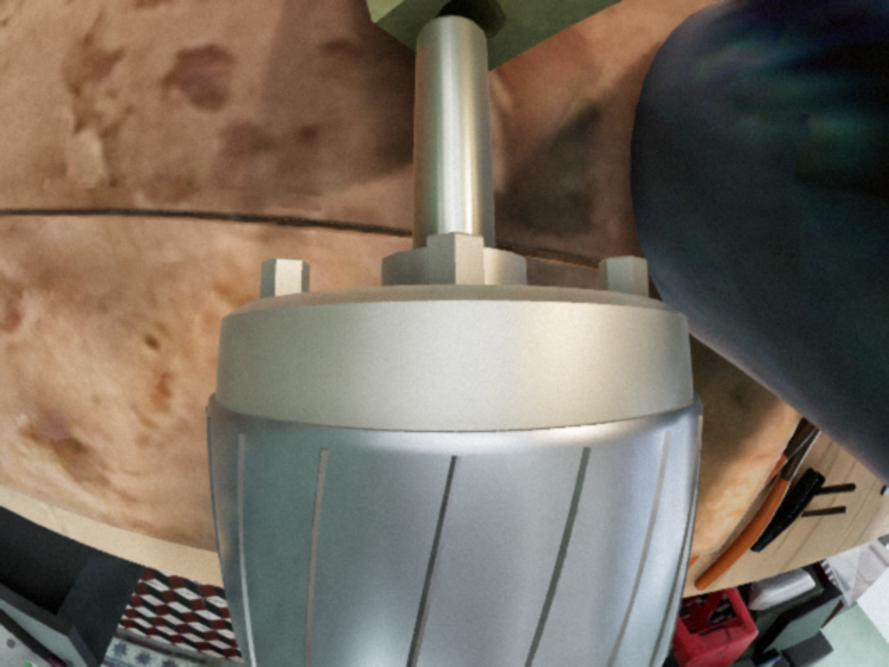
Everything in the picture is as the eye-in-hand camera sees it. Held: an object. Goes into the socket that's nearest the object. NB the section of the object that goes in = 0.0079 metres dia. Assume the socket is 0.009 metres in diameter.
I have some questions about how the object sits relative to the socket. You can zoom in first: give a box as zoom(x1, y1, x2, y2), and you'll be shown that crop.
zoom(270, 0, 590, 320)
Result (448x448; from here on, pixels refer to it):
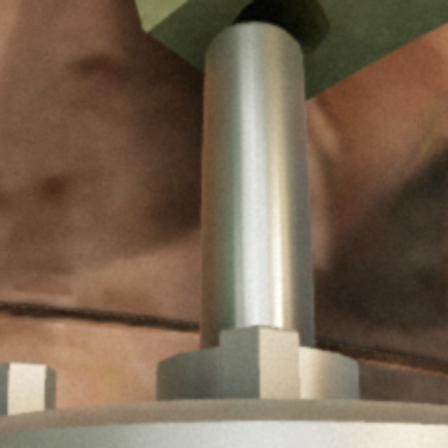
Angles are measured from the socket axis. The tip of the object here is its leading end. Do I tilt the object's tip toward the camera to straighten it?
No.
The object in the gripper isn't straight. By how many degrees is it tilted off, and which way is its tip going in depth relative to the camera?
4°, tip toward the camera
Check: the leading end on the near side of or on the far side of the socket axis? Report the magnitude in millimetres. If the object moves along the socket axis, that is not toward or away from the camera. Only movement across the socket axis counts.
1.5 mm to the near side
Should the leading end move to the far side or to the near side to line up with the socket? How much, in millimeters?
1.5 mm to the far side
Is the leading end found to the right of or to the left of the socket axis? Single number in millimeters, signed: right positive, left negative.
-2.8
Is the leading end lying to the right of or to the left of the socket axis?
left
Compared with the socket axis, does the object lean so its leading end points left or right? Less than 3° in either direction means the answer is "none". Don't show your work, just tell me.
right
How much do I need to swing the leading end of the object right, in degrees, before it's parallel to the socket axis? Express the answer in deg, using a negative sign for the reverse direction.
-16
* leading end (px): [253, 47]
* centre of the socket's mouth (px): [281, 30]
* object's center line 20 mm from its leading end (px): [256, 259]
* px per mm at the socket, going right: 11.3
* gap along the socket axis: 2.6 mm
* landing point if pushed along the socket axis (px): [246, 30]
